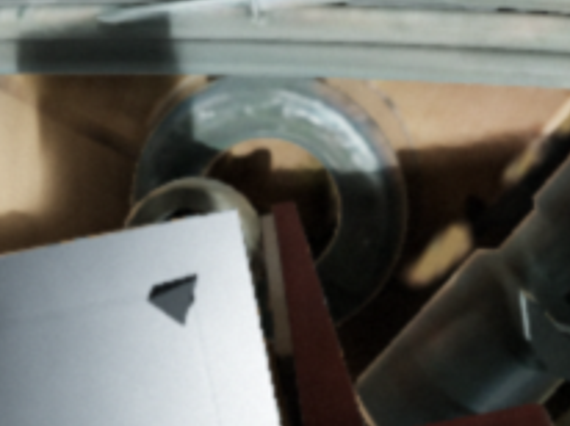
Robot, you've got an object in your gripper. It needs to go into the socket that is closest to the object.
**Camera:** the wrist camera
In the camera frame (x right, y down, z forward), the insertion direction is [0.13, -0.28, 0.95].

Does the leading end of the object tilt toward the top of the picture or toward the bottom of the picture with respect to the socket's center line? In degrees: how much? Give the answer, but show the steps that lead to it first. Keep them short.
Leading end at [196, 247]
10 mm back along its center line: [184, 254]
If it were straight, that would be at [185, 263]
The difference has a component of 9.1 px toward the top of the picture
At about 6.27 px/mm, that's 9.1 / 6.27 = 1.5 mm
Its rear end leans asin(1.5 / 10) = 9° that way, so its leading end points toward the bottom of the picture
Answer: 9° down

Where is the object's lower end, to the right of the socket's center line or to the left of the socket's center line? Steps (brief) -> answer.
Leading end at [196, 247], socket at [264, 214]
Gap along the axis ≈ 22.7 mm
Pushed straight in, it lands at [217, 216]
Its miss has a component of 47.8 px to the left
Scale that way ≈ 5.43 px/mm
Offset = 47.8 / 5.43 = 8.8 mm
Answer: left

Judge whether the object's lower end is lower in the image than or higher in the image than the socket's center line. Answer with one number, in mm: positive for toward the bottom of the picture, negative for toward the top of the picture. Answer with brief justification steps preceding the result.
Leading end at [196, 247], socket at [264, 214]
Gap along the axis ≈ 22.7 mm
Pushed straight in, it lands at [217, 216]
Its miss has a component of 3.1 px toward the bottom of the picture
Scale that way ≈ 5.33 px/mm
Offset = 3.1 / 5.33 = 0.6 mm
Answer: 0.6

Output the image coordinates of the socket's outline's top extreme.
[265, 124]

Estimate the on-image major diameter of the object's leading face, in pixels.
141

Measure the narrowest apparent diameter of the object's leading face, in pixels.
137

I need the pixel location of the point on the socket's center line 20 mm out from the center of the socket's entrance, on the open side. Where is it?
[251, 241]

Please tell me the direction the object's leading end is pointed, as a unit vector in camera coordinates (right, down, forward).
[0.14, -0.14, 0.98]

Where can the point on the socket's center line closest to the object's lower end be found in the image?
[249, 245]
